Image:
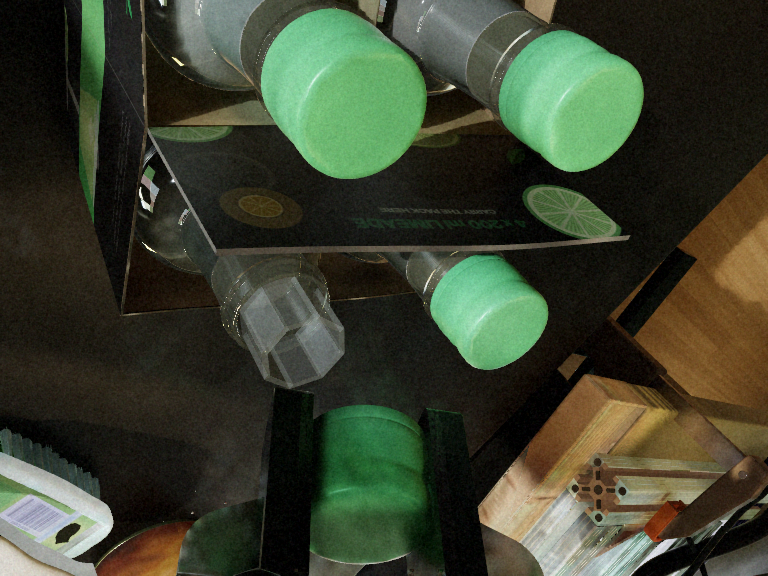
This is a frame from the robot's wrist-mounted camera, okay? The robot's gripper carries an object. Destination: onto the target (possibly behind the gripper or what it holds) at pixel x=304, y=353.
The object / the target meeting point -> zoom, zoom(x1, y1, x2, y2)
zoom(160, 200, 530, 570)
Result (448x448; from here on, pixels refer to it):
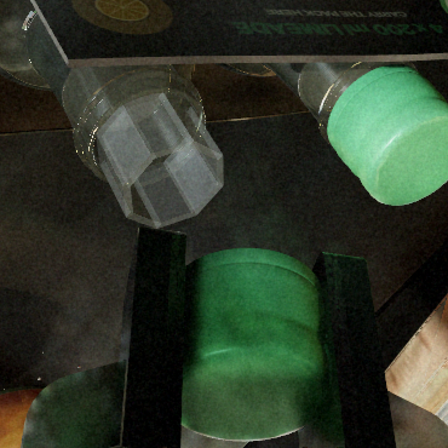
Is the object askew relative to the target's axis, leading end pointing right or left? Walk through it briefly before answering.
Leading end at [245, 297]
10 mm back along its center line: [246, 350]
If it were straight, that would be at [272, 344]
The difference has a component of 25.7 px left
At about 6.56 px/mm, that's 25.7 / 6.56 = 3.9 mm
Its tail end leans asin(3.9 / 10) = 23° that way, so its leading end points right
So: right
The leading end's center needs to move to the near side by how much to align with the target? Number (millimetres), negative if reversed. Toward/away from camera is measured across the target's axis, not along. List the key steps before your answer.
Leading end at [245, 297], target at [174, 186]
Gap along the axis ≈ 25.7 mm
Pushed straight on, it lands at [185, 194]
Its miss has a component of 12.2 px to the far side
Scale that way ≈ 3.66 px/mm
Offset = 12.2 / 3.66 = 3.3 mm
So: 3.3
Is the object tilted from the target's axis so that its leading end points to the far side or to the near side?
far side
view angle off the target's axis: 48 degrees
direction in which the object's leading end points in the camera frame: [-0.04, -0.65, 0.76]
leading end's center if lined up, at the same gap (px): [234, 290]
